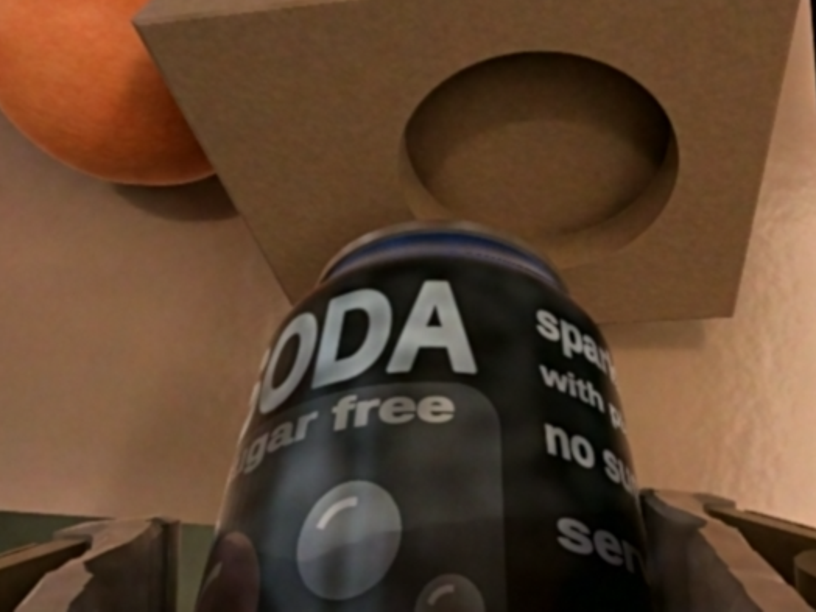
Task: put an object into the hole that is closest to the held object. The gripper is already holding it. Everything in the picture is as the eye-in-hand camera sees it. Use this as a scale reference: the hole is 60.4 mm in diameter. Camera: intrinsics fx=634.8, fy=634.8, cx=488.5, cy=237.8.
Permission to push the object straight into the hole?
Not yet. Swing the object's back end 3° left and 3° away from the camera, pivoting on its leading end. Move the object 18.0 mm right and 19.3 mm towards the camera. Then slide it straight in.

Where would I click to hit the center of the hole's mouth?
(536, 177)

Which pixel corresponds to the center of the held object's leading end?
(444, 313)

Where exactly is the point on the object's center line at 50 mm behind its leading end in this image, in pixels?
(433, 559)

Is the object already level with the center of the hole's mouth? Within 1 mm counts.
no

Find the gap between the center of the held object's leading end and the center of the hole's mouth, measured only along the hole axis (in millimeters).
23.6 mm

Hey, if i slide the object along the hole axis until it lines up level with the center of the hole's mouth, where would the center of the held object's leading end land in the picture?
(453, 235)

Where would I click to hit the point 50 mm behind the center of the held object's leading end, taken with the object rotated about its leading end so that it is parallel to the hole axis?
(414, 564)
